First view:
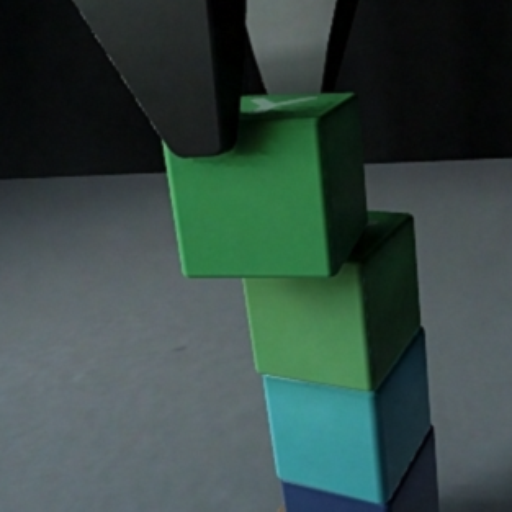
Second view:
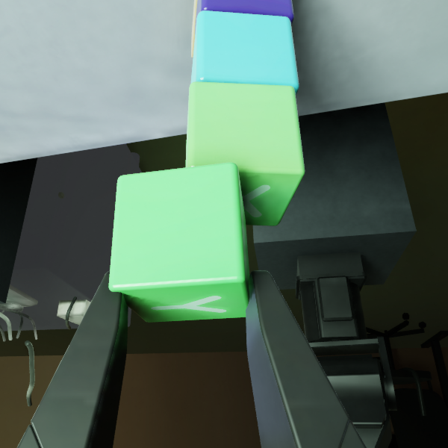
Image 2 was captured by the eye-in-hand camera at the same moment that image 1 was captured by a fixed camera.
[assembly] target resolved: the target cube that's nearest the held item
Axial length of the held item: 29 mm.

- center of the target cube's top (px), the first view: [330, 230]

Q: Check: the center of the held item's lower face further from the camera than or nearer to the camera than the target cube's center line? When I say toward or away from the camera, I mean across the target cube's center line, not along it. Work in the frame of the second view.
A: nearer

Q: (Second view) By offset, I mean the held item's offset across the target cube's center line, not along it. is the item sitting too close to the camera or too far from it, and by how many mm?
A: too close to the camera, 4.2 mm

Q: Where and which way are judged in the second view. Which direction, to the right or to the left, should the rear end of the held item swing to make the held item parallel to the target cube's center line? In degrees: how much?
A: left, 1°
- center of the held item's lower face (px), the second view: [186, 198]
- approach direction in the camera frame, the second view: [0.02, -0.90, 0.43]
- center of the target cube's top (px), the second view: [238, 201]

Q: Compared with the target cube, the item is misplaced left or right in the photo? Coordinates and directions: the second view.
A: Left

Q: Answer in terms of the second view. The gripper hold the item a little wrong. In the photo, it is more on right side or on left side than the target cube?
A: Left side

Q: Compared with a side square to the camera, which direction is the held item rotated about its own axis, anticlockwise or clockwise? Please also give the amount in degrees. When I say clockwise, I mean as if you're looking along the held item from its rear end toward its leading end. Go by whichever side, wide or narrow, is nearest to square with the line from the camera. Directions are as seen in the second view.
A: anticlockwise, 11°
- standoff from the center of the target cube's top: 1.4 mm
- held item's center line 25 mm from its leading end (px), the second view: [187, 288]
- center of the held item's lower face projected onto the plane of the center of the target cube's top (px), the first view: [284, 255]
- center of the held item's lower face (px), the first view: [284, 249]
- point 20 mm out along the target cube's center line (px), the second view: [241, 269]

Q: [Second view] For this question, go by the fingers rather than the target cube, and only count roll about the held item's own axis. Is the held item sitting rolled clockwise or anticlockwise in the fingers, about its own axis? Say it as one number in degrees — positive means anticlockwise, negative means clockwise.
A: +13

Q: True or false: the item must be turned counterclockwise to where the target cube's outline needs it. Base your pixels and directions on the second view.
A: False
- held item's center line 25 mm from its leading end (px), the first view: [270, 127]
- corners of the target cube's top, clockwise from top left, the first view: [234, 251], [306, 204], [416, 211], [362, 264]
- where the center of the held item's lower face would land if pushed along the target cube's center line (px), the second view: [186, 194]
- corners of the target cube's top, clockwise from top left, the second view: [187, 167], [307, 172], [279, 227], [183, 224]
